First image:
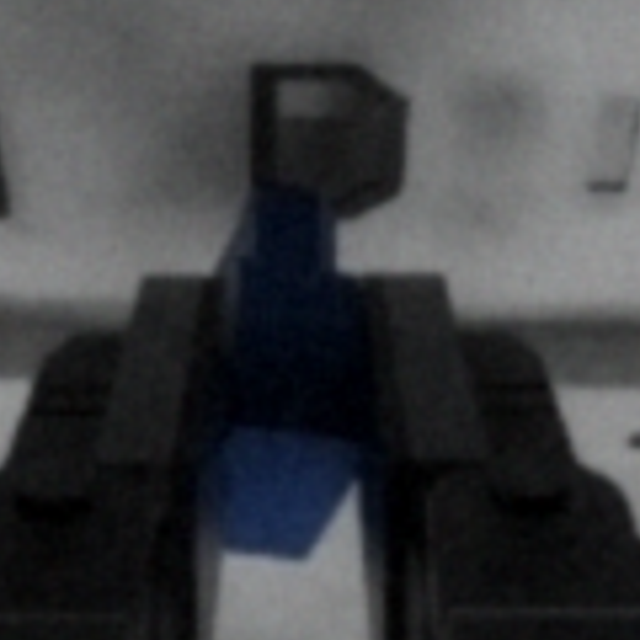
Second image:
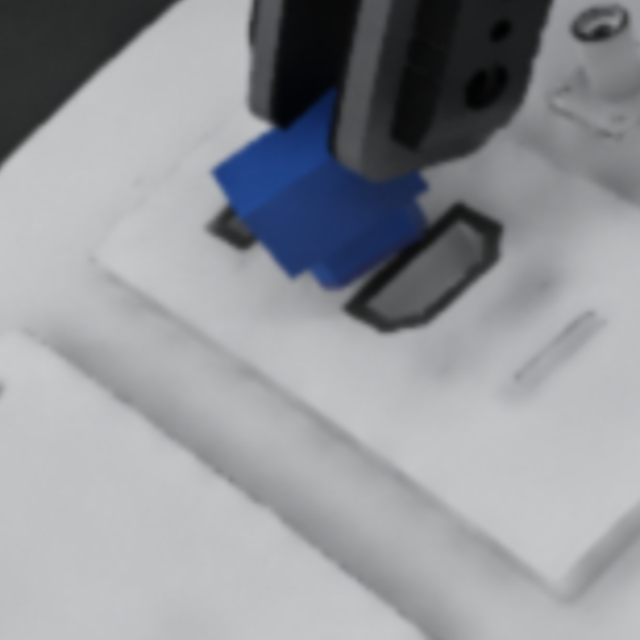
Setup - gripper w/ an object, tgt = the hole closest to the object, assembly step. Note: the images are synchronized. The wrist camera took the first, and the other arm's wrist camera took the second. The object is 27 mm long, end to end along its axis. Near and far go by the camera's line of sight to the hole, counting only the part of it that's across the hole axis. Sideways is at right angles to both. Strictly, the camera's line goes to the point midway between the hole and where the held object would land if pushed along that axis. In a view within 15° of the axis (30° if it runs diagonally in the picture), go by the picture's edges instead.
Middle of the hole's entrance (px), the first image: (327, 146)
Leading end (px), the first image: (274, 236)
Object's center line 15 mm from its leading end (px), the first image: (273, 376)
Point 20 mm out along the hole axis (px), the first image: (325, 321)
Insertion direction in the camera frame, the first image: [0.00, -0.69, 0.72]
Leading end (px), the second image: (371, 247)
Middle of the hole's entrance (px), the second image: (430, 272)
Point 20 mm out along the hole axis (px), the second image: (382, 194)
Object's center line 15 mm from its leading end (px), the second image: (330, 192)
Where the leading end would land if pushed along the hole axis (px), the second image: (390, 277)
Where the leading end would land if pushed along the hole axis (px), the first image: (277, 170)
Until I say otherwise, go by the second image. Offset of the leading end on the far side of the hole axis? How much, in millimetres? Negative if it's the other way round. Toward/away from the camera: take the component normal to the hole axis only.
3.5
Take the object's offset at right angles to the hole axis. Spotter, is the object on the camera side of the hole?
No
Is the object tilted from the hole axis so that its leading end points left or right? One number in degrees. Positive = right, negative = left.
2
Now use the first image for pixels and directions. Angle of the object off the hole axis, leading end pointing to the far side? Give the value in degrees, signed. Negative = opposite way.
-2
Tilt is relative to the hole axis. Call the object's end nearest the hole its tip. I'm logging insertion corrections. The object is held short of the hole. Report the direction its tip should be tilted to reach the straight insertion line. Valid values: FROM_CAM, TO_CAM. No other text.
FROM_CAM
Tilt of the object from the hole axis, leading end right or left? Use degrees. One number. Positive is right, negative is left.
-1
